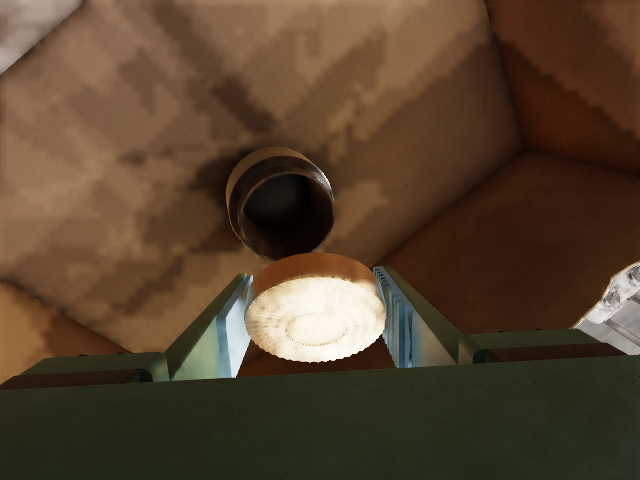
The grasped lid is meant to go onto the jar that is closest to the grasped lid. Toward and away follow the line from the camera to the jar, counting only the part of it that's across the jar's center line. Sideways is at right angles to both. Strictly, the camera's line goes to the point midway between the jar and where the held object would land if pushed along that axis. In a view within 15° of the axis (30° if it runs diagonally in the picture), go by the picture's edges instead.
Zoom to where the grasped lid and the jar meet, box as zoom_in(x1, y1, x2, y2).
zoom_in(120, 130, 400, 410)
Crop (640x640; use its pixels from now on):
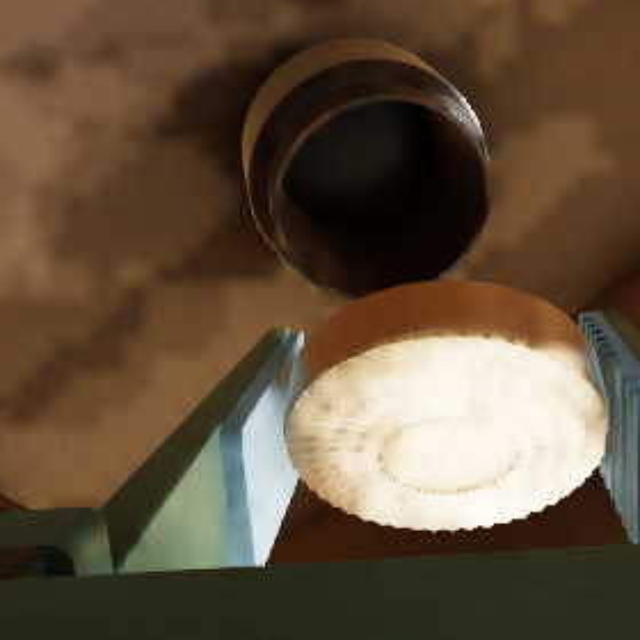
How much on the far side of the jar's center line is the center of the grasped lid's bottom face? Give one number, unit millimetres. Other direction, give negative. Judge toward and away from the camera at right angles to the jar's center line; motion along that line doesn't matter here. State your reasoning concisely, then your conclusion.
Leading end at x=446, y=390, jar at x=386, y=204
Gap along the axis ≈ 37.7 mm
Pushed straight on, it lands at x=398, y=290
Its miss has a component of 81.6 px further from the camera
Scale that way ≈ 4.07 px/mm
Offset = 81.6 / 4.07 = 20.0 mm
So: 20.0
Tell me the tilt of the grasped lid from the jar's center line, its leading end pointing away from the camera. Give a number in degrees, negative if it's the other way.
-8
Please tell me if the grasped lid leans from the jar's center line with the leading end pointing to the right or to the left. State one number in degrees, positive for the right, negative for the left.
19
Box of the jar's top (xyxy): [272, 94, 492, 299]
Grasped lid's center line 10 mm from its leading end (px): x=448, y=437
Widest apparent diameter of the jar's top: 224 px
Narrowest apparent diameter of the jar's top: 202 px
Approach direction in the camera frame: [-0.30, -0.44, 0.85]
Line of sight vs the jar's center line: 26°
